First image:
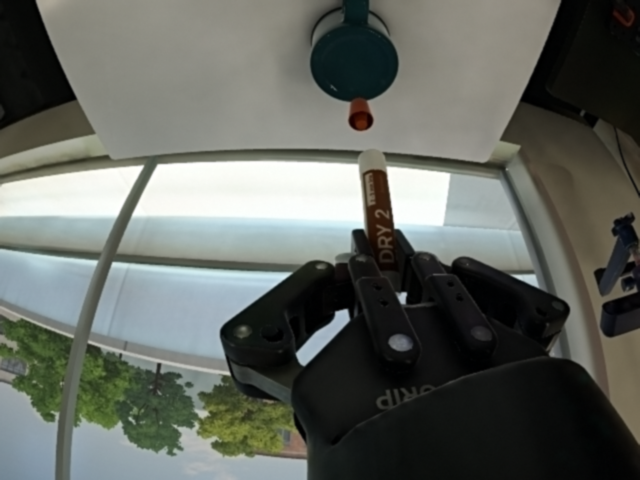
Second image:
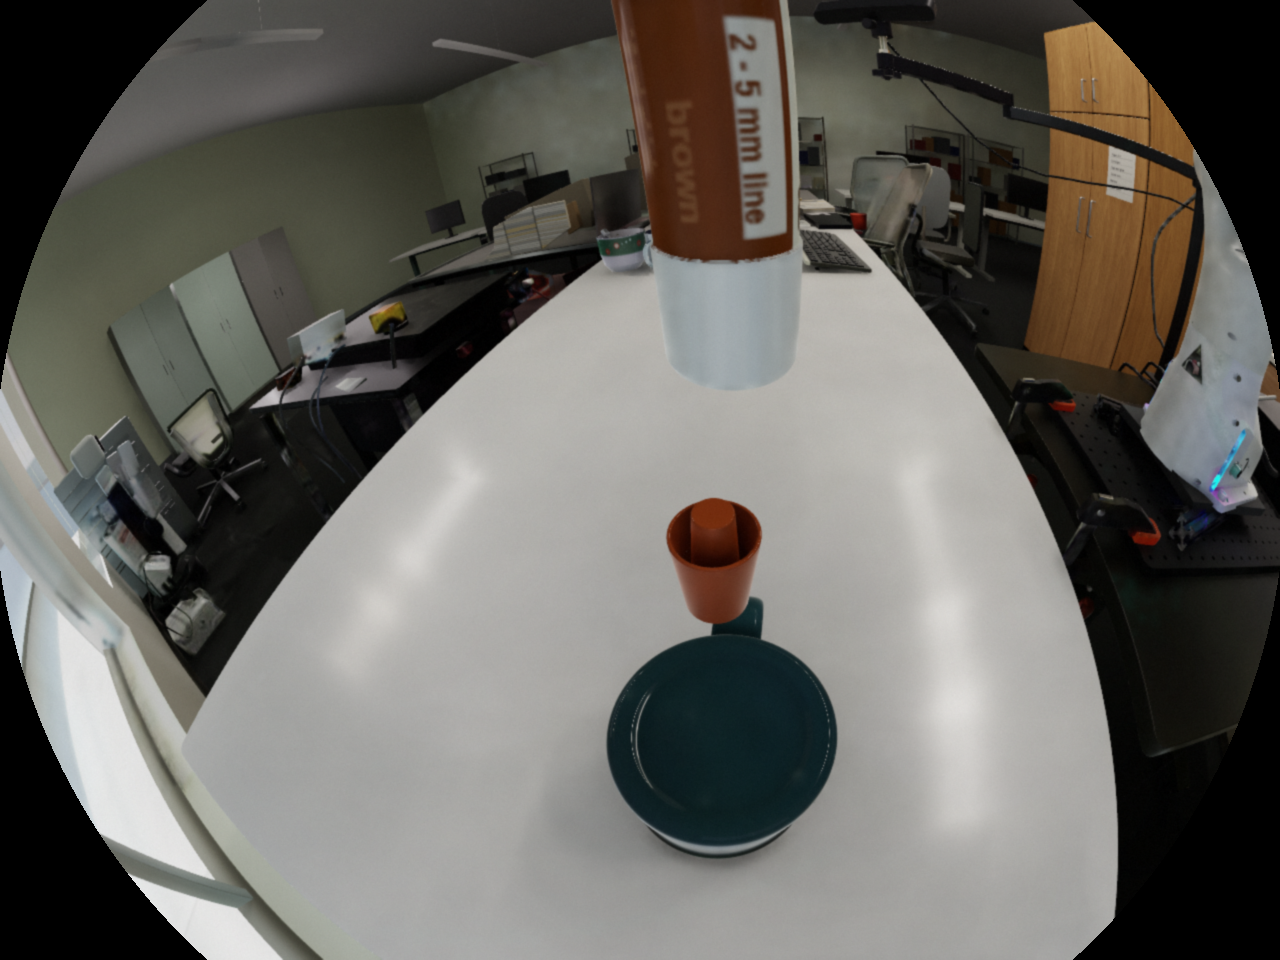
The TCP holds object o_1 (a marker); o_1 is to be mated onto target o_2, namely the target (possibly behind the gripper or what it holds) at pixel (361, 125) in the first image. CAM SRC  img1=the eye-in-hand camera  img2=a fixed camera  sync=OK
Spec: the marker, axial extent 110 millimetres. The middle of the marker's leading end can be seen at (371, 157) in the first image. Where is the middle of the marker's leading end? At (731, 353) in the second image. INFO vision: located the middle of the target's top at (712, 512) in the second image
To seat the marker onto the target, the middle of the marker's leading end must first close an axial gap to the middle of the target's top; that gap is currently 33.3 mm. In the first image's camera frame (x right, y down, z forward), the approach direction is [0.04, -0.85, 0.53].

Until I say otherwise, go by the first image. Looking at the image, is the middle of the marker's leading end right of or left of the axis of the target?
right
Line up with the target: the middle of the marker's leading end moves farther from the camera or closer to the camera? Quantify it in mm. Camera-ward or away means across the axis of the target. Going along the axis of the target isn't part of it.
closer, 3.5 mm
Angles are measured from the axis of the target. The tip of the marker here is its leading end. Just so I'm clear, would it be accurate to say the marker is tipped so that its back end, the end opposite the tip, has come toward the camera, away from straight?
No
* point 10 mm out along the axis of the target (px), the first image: (362, 133)
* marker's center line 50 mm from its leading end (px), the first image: (379, 225)
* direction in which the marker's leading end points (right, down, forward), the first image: [0.00, -0.91, 0.42]
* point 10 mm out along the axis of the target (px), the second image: (710, 471)
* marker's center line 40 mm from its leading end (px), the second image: (707, 38)
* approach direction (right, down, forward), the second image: [0.15, 0.75, 0.64]
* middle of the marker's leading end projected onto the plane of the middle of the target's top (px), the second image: (735, 524)
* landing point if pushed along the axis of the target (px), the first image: (367, 128)
